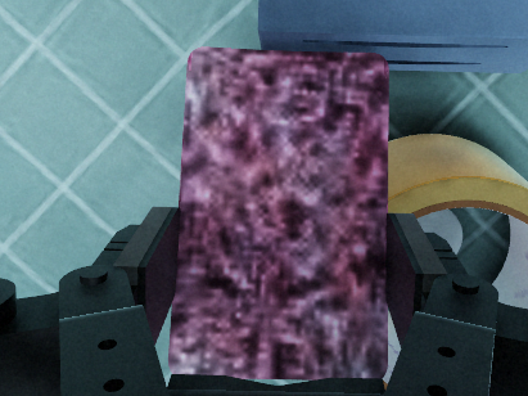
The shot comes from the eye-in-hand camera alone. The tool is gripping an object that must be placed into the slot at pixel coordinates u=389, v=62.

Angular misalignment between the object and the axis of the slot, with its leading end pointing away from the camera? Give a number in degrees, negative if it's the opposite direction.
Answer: 0

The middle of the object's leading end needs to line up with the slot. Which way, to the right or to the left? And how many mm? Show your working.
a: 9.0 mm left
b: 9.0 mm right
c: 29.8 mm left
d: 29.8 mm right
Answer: Leading end at (289, 50), slot at (389, 62)
Gap along the axis ≈ 1.8 mm
Pushed straight in, it lands at (289, 44)
Its miss has a component of 100.6 px to the left
Scale that way ≈ 3.38 px/mm
Offset = 100.6 / 3.38 = 29.8 mm
Final answer: d

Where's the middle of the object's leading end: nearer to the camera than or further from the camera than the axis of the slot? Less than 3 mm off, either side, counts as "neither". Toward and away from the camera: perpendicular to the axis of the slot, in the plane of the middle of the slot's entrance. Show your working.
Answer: Leading end at (289, 50), slot at (389, 62)
Gap along the axis ≈ 1.8 mm
Pushed straight in, it lands at (289, 44)
Its miss has a component of 17.4 px nearer to the camera
Scale that way ≈ 0.76 px/mm
Offset = 17.4 / 0.76 = 22.9 mm
Final answer: Nearer

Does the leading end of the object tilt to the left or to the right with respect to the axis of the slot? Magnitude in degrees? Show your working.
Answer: Leading end at (289, 50)
50 mm back along its center line: (282, 235)
If it were straight, that would be at (284, 235)
The difference has a component of 1.3 px to the left
At about 3.78 px/mm, that's 1.3 / 3.78 = 0.3 mm
Its rear end leans asin(0.3 / 50) = 0° that way
Final answer: 0°

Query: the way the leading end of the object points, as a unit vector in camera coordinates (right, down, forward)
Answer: [0.03, -0.98, 0.17]

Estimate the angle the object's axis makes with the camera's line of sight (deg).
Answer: 77°

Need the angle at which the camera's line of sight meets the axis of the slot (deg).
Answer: 78°

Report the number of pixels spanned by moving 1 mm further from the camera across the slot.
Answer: 0.7

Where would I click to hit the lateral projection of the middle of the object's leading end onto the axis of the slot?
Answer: (389, 67)
